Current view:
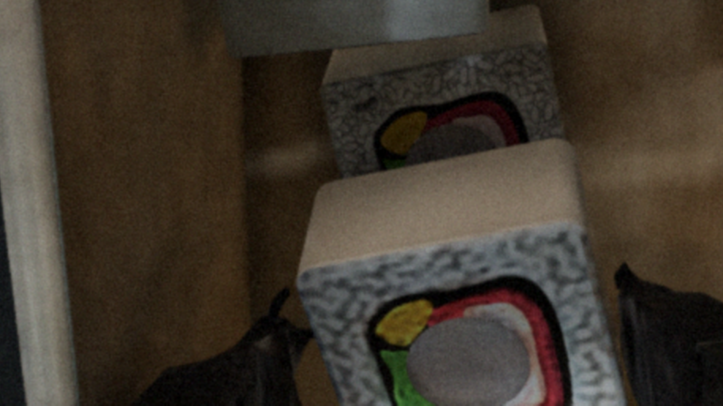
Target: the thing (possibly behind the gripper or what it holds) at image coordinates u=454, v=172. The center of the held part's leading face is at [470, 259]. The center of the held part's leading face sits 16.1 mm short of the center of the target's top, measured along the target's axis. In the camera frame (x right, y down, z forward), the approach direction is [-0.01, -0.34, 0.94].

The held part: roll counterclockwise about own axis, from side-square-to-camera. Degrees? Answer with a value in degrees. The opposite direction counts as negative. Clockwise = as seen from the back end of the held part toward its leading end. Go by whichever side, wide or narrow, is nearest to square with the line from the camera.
13.0
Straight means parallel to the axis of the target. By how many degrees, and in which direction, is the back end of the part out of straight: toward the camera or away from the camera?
8.0°, away from the camera
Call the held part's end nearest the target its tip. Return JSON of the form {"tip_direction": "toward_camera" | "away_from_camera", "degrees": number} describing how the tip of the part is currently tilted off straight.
{"tip_direction": "toward_camera", "degrees": 8.0}
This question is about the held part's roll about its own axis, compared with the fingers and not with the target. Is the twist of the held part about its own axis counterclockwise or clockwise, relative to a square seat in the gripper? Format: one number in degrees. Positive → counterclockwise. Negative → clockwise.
10.2
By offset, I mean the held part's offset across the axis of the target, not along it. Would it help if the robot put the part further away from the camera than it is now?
No
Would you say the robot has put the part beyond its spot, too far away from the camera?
Yes
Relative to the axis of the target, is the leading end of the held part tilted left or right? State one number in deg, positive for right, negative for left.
0.5
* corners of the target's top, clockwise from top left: [312, 91], [545, 42], [587, 248], [370, 291]
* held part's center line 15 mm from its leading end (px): [470, 328]
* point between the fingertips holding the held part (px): [466, 316]
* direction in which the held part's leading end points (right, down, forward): [0.00, -0.47, 0.88]
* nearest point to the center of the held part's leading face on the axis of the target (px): [453, 220]
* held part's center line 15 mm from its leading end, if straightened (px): [471, 315]
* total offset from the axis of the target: 0.69 cm
